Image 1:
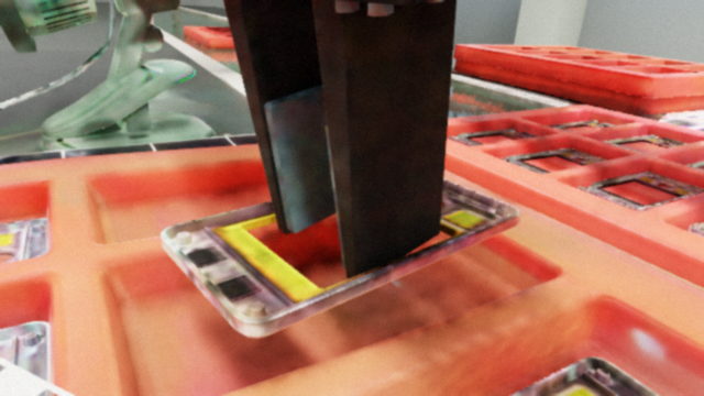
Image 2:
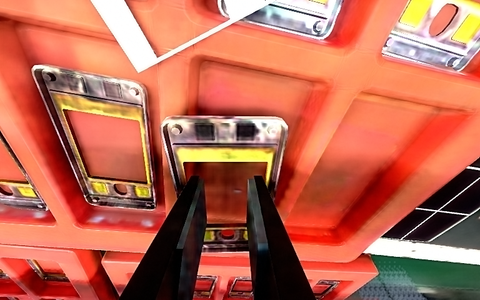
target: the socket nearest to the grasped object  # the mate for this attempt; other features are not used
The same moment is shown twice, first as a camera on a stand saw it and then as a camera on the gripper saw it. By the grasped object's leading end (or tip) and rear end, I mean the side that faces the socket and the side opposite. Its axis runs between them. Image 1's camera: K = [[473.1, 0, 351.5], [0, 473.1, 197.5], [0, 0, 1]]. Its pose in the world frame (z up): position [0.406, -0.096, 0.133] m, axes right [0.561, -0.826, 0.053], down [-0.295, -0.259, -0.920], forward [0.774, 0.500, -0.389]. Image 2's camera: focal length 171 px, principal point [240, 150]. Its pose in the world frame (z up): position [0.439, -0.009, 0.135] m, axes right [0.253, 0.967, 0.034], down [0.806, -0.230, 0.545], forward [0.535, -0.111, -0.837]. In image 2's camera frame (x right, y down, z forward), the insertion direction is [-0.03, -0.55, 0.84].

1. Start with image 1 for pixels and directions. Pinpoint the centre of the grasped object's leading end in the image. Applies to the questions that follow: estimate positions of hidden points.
[356, 234]
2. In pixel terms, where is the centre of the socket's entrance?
[340, 269]
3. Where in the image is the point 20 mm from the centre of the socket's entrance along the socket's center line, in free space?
[344, 210]
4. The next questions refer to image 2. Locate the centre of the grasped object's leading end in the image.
[227, 198]
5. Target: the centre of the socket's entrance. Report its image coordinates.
[237, 179]
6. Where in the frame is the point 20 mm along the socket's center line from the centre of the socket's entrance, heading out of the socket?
[238, 206]
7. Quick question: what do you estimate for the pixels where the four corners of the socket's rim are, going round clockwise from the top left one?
[186, 51], [334, 81], [262, 240], [183, 234]
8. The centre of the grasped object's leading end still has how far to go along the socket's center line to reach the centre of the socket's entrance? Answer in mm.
15 mm
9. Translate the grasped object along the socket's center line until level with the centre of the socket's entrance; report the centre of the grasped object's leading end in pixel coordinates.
[227, 179]
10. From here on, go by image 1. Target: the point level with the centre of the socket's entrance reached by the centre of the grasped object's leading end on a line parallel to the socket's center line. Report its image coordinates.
[354, 278]
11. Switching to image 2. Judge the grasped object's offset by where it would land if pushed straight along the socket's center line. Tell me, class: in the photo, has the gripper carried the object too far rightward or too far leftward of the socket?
It has carried it too far leftward.
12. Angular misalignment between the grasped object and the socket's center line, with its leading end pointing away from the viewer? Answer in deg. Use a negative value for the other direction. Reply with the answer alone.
0
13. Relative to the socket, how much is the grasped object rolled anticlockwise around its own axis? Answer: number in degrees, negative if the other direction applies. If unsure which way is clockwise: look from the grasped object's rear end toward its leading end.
+9
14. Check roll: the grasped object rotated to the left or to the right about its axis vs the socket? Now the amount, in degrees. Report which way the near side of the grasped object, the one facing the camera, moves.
9° left
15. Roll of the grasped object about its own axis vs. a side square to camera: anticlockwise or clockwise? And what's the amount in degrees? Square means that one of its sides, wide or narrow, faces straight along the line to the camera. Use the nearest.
2° anticlockwise
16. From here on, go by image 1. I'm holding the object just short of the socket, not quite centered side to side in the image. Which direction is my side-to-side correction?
Leftward.
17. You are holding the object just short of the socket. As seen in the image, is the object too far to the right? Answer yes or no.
Yes
